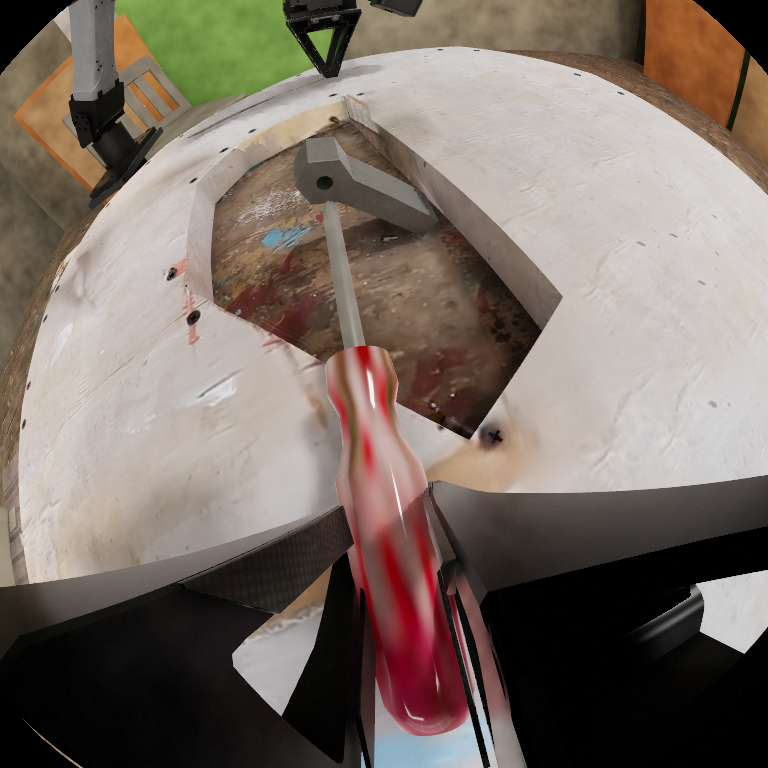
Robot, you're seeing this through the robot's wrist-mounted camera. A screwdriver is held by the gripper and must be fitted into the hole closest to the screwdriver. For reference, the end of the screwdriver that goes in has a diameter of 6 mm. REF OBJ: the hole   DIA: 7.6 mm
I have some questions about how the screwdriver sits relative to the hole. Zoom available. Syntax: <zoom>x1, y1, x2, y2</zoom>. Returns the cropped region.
<zoom>280, 160, 390, 270</zoom>
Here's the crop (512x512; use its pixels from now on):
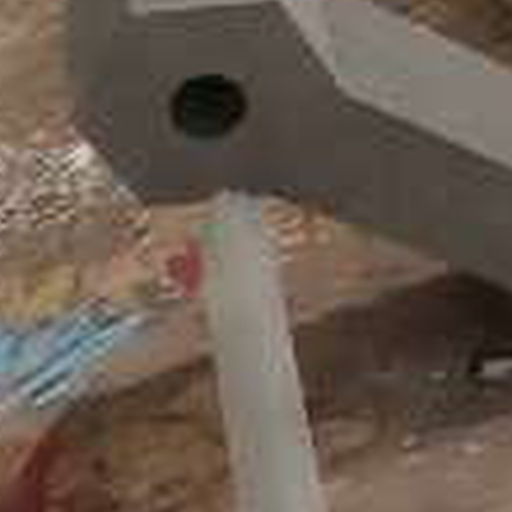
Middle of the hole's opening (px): [207, 107]
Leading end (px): [226, 198]
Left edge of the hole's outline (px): [168, 114]
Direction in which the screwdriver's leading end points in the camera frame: [-0.20, -0.89, 0.40]
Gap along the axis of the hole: 21 mm
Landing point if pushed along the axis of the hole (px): [207, 84]
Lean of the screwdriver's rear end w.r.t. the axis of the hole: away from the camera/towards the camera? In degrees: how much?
1° away
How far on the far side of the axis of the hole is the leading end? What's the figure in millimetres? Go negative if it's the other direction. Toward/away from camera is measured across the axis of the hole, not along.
-3
